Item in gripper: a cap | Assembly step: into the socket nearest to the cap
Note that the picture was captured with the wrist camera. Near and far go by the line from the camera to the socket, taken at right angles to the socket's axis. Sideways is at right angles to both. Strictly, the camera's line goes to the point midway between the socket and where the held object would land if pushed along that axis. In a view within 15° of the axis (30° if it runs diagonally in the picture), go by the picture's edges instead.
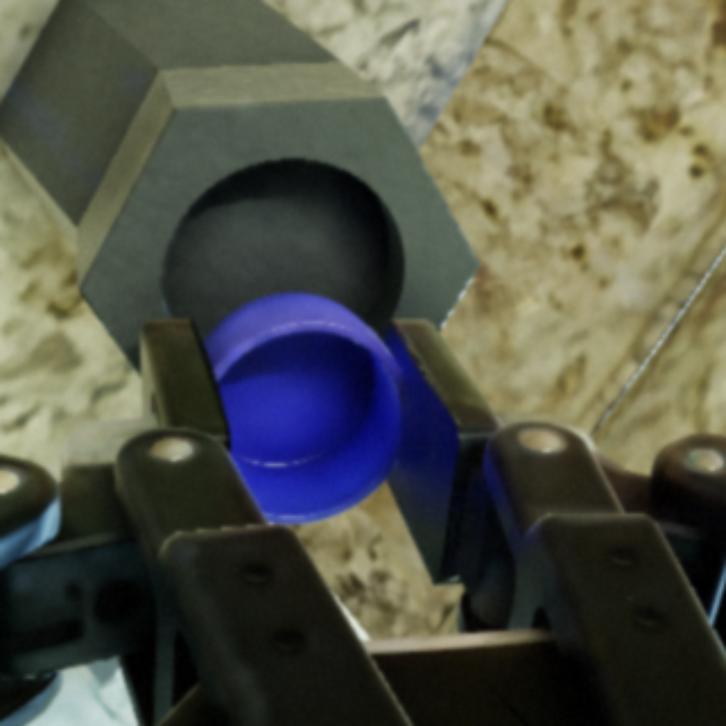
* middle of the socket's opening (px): [284, 278]
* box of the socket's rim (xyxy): [161, 159, 404, 389]
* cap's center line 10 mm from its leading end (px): [296, 408]
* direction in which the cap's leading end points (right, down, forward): [-0.05, -0.31, 0.95]
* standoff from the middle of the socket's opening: 4.3 mm
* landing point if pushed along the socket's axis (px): [279, 369]
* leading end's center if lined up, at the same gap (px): [290, 288]
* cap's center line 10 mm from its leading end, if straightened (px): [295, 412]
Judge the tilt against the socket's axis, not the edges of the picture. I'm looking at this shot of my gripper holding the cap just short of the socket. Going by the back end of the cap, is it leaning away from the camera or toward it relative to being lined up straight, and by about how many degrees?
Toward the camera, 3°
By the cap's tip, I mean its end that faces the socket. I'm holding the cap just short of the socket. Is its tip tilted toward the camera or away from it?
Away from the camera.
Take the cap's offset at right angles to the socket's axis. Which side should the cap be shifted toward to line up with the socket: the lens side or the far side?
the lens side
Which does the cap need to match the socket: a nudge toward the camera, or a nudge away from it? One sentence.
It needs a nudge toward the camera.
